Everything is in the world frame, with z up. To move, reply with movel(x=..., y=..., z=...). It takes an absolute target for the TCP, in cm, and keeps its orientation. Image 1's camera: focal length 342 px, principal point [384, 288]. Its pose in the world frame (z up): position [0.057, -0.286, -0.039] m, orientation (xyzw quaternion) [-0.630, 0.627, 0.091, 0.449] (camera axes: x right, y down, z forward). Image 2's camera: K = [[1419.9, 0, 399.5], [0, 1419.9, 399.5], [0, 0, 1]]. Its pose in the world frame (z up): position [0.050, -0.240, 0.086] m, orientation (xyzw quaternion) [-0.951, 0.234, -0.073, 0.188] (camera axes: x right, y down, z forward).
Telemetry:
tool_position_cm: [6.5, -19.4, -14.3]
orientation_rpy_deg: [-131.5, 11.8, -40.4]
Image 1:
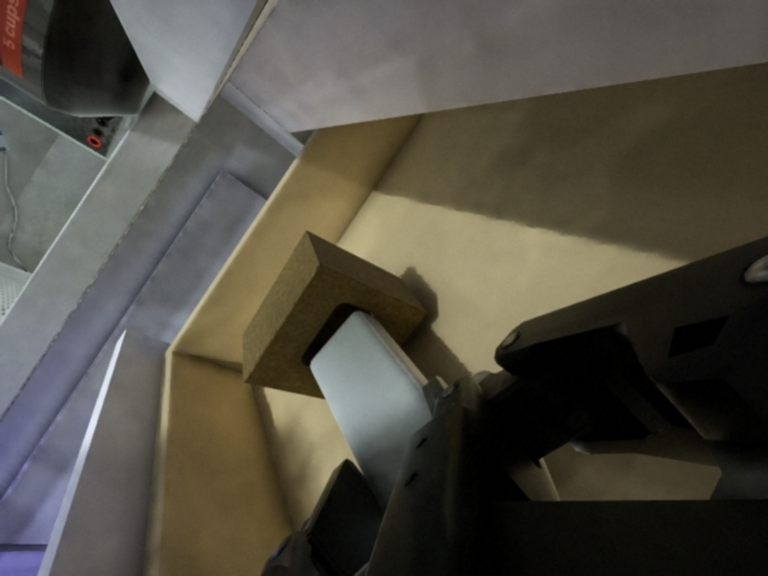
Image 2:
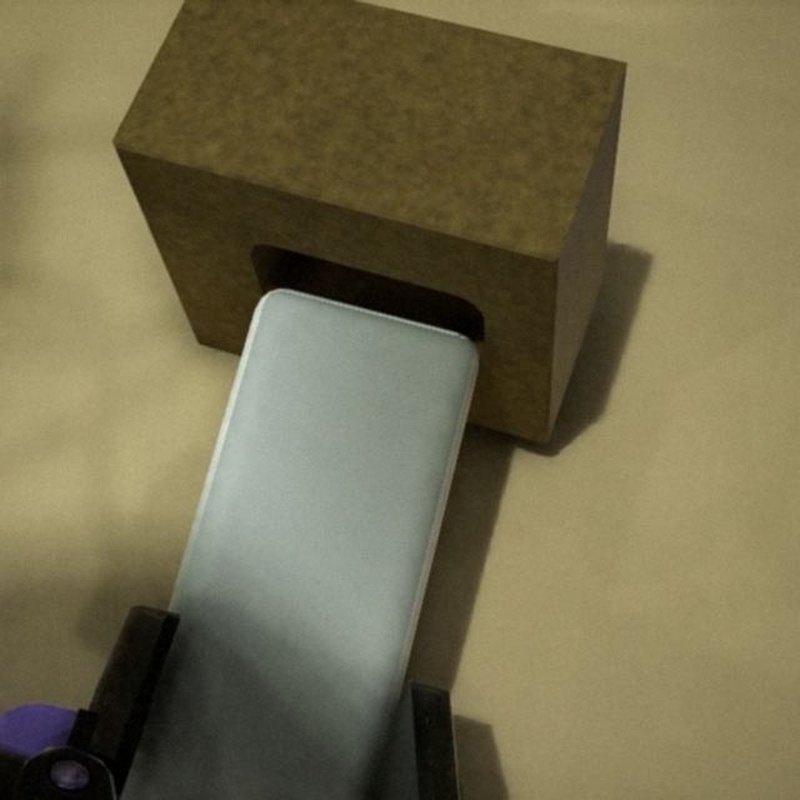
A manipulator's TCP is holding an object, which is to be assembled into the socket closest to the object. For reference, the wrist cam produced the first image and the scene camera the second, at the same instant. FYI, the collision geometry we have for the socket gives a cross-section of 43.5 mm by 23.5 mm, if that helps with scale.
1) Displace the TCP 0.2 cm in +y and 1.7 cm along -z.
movel(x=6.5, y=-19.2, z=-16.0)
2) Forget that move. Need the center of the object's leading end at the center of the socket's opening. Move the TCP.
movel(x=6.6, y=-19.1, z=-14.2)
